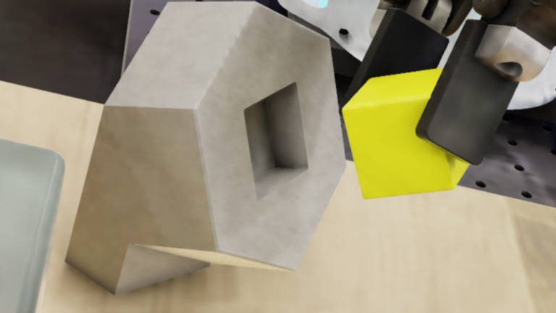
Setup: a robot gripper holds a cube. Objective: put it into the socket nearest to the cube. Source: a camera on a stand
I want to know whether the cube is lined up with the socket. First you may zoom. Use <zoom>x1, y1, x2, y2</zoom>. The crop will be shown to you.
<zoom>250, 10, 500, 260</zoom>
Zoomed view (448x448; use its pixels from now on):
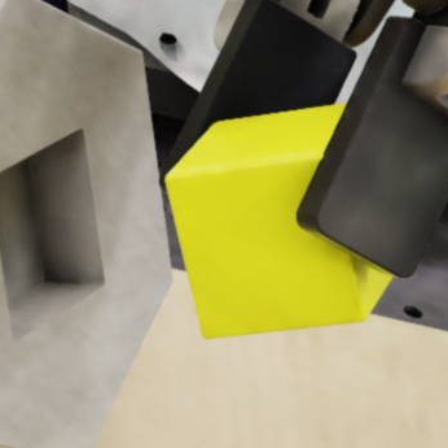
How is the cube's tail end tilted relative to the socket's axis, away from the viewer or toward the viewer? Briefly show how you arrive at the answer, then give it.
Leading end at (207, 229)
10 mm back along its center line: (263, 221)
If it were straight, that would be at (259, 231)
The difference has a component of 5.1 px away from the viewer
At about 2.91 px/mm, that's 5.1 / 2.91 = 1.8 mm
Its tail end leans asin(1.8 / 10) = 10° that way, so its leading end points toward the viewer
Answer: Away
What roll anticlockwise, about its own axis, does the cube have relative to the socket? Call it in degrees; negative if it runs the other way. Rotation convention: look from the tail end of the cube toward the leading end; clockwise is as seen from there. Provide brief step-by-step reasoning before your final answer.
Across its leading end, its midline runs from (188, 147) to (226, 308)
Matched to the socket, that would run from (189, 146) to (225, 309)
So it's rolled about 2° anticlockwise
Answer: 2
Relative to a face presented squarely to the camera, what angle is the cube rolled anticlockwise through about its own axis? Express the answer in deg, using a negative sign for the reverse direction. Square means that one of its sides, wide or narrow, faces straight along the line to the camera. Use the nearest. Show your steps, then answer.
Across its leading end, its midline runs from (188, 147) to (226, 308)
Square to the camera, that would run from (196, 143) to (218, 314)
So it's rolled about 17° anticlockwise
Answer: 17
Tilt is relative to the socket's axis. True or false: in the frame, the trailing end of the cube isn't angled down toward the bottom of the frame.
True
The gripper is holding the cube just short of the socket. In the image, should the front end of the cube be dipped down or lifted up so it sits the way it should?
up
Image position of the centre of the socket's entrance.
(48, 233)
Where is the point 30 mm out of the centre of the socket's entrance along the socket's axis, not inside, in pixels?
(195, 240)
